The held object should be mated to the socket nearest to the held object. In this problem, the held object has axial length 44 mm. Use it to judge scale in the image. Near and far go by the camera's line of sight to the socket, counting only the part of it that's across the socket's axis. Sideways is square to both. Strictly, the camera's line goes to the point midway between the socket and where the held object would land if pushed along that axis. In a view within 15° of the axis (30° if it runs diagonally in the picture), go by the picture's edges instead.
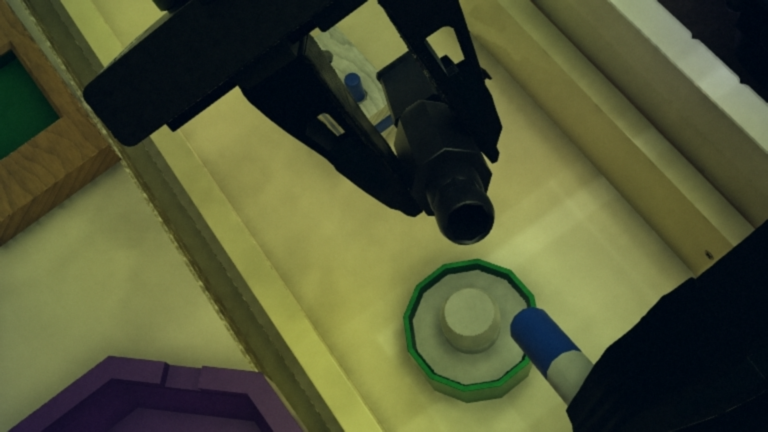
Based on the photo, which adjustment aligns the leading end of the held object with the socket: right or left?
left
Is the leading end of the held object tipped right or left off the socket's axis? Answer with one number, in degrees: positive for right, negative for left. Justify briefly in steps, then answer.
Leading end at (527, 323)
20 mm back along its center line: (575, 379)
If it were straight, that would be at (557, 389)
The difference has a component of 20.6 px right
At about 5.34 px/mm, that's 20.6 / 5.34 = 3.9 mm
Its rear end leans asin(3.9 / 20) = 11° that way, so its leading end points left
Answer: -11
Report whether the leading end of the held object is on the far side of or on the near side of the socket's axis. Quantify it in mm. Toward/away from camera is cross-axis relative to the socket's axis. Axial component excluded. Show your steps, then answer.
Leading end at (527, 323), socket at (468, 223)
Gap along the axis ≈ 34.9 mm
Pushed straight in, it lands at (485, 232)
Its miss has a component of 14.2 px to the far side
Scale that way ≈ 3.39 px/mm
Offset = 14.2 / 3.39 = 4.2 mm
Answer: far side, 4.2 mm
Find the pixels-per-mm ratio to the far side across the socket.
3.4
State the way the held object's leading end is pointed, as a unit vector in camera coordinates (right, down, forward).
[-0.32, -0.43, 0.85]
